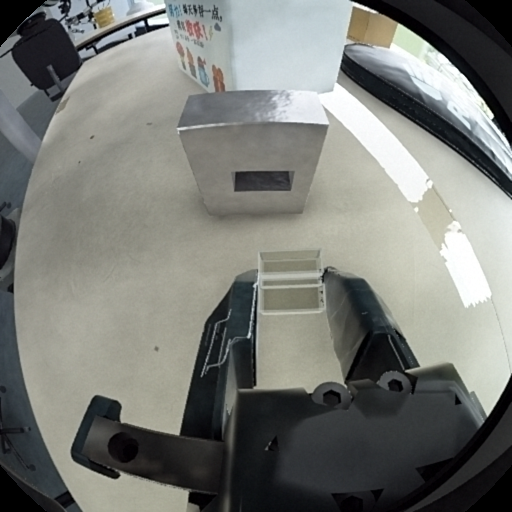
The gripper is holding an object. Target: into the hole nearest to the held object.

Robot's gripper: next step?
Twist the object 7 degrees clockwise, as seen from its tail end. Move the object 11 mm left and 12 mm towards the camera. Then slide it straight in.
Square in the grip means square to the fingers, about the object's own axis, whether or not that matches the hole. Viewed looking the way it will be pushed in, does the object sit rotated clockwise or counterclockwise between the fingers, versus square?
counterclockwise
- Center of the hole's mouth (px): (262, 181)
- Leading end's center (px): (289, 254)
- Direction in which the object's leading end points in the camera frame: [0.00, -0.95, 0.32]
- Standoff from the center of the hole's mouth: 35 mm
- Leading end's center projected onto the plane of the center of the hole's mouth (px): (284, 193)
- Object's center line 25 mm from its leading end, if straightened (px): (292, 306)
